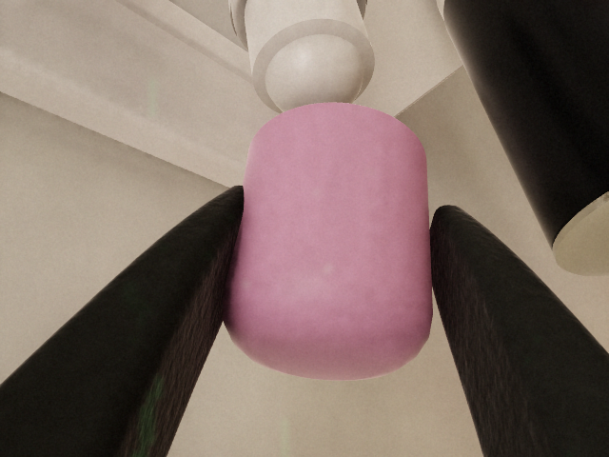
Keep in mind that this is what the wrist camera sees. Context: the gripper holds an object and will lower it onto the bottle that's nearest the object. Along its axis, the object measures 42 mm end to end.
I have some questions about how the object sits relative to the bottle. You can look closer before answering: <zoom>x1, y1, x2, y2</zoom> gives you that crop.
<zoom>240, 60, 560, 380</zoom>
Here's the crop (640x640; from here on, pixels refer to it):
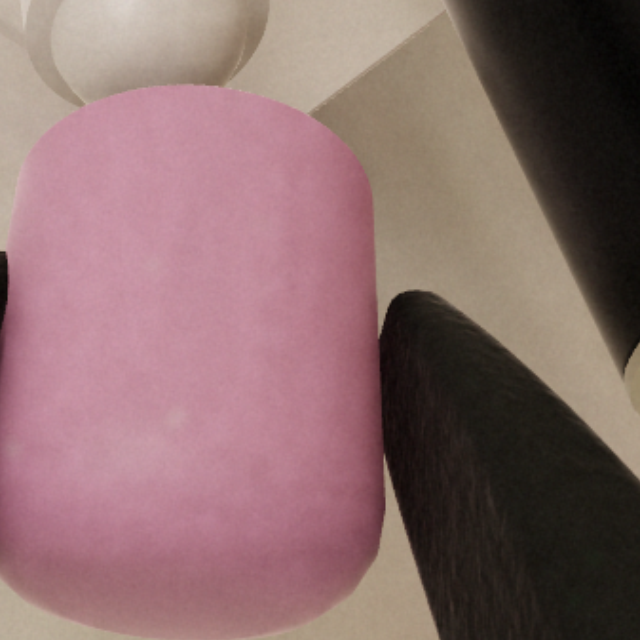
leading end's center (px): (191, 214)
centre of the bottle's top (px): (163, 92)
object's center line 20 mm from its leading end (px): (180, 381)
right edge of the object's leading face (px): (373, 203)
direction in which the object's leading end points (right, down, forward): [0.09, -0.85, 0.52]
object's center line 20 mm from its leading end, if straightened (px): (230, 379)
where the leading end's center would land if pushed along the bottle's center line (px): (159, 76)

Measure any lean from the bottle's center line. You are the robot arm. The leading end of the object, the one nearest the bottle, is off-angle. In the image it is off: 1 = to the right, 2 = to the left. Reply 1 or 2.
1

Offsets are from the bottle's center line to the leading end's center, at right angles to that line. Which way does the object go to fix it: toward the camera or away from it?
Away from the camera, 2.6 mm.
